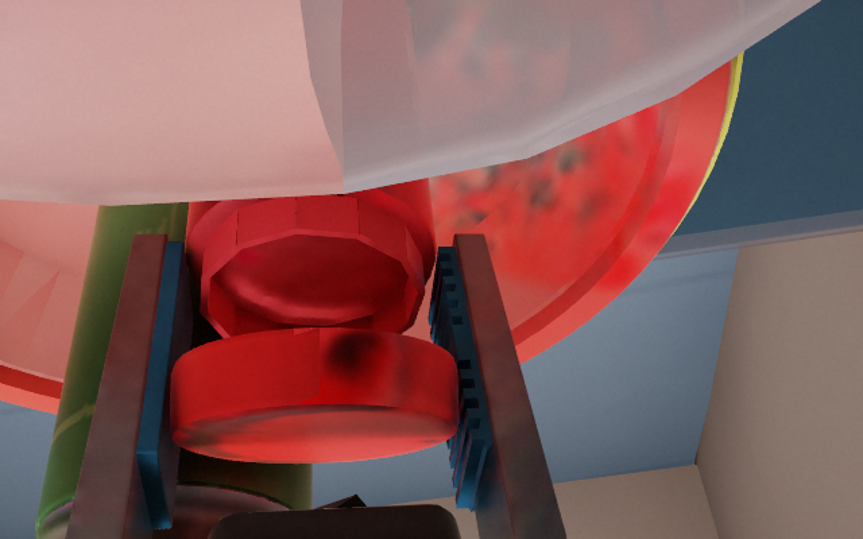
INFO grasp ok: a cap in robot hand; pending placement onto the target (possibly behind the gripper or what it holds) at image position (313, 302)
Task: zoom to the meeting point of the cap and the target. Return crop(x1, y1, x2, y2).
crop(130, 139, 530, 539)
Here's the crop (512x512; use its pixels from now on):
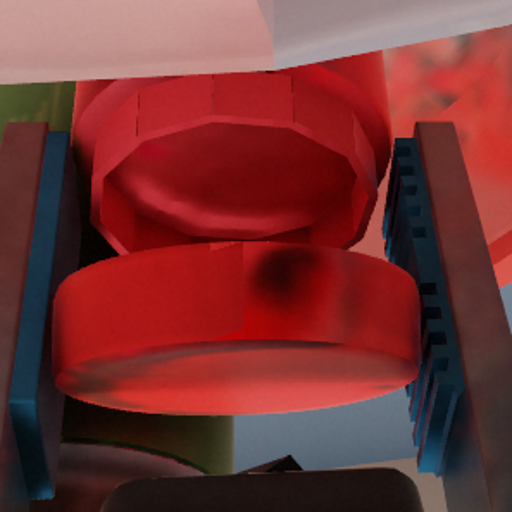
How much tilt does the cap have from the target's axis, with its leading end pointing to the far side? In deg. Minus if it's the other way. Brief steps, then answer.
If it were straight, the cap would be seen about 58° from end-on
It's seen about 74° from end-on
Its tail end leans 74 - 58 = 16° to the far side, so its leading end points to the near side
=> -16
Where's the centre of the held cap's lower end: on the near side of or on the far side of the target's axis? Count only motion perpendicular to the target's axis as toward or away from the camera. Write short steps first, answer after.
Leading end at [239, 294], target at [235, 209]
Gap along the axis ≈ 16.9 mm
Pushed straight on, it lands at [239, 193]
Its miss has a component of 15.4 px to the near side
Scale that way ≈ 4.2 px/mm
Offset = 15.4 / 4.2 = 3.7 mm
=> Near side
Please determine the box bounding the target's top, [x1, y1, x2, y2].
[90, 116, 375, 285]
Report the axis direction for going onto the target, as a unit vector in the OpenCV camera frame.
[-0.08, -0.78, 0.62]
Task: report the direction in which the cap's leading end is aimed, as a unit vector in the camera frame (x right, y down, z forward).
[-0.05, -0.93, 0.37]
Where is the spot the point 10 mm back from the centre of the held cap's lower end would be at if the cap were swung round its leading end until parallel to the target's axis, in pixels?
[240, 361]
